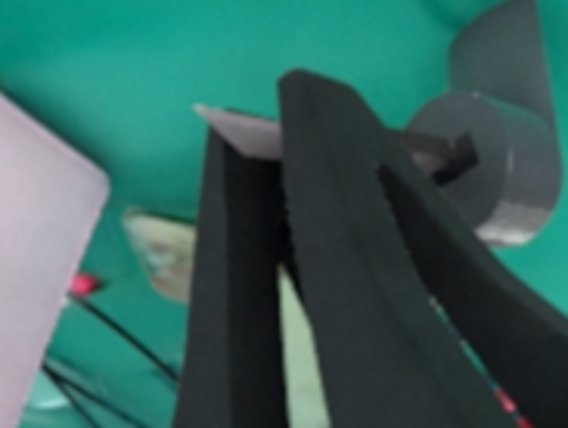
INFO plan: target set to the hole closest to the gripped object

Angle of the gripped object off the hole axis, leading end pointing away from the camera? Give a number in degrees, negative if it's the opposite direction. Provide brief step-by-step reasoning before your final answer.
Leading end at [430, 161]
50 mm back along its center line: [247, 134]
If it were straight, that would be at [183, 92]
The difference has a component of 59.8 px toward the camera
At about 4.32 px/mm, that's 59.8 / 4.32 = 13.8 mm
Its rear end leans asin(13.8 / 50) = 16° that way, so its leading end points away from the camera
So: +16

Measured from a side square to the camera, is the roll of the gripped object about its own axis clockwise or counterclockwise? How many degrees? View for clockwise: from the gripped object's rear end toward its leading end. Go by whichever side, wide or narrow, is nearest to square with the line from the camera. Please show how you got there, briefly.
Across its leading end, its midline runs from [425, 151] to [434, 172]
Square to the camera, that would run from [431, 150] to [429, 173]
So it's rolled about 34° counterclockwise
So: counterclockwise, 34°

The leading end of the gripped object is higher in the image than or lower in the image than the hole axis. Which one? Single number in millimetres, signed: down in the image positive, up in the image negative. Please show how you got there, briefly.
Leading end at [430, 161], hole at [446, 164]
Gap along the axis ≈ 3.8 mm
Pushed straight in, it lands at [444, 165]
Its miss has a component of 1.4 px down in the image
Scale that way ≈ 5.66 px/mm
Offset = 1.4 / 5.66 = 0.2 mm
So: +0.2

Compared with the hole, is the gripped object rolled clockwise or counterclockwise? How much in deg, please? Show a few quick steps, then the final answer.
Across its leading end, its midline runs from [425, 151] to [434, 172]
Matched to the hole, that would run from [426, 151] to [434, 172]
So it's rolled about 0°
So: 0°

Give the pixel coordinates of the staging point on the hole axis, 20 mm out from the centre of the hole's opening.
[365, 143]
